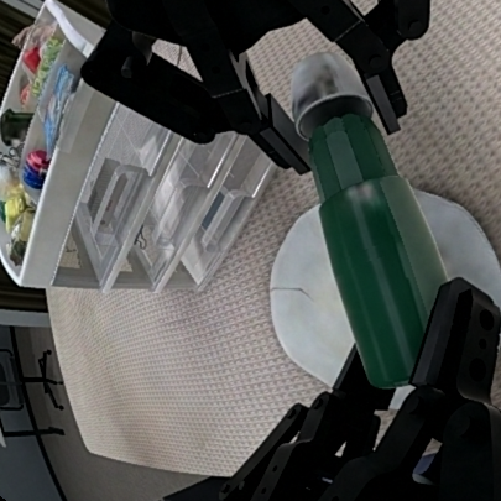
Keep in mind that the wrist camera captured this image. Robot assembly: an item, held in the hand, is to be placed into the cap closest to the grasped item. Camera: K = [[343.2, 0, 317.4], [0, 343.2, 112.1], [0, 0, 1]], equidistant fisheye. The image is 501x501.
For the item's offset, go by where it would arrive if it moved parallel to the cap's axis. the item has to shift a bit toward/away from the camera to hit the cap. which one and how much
away, 7.6 mm
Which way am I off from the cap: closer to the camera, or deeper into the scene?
Closer to the camera.
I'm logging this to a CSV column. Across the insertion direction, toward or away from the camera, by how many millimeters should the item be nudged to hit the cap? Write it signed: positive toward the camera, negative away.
-7.6
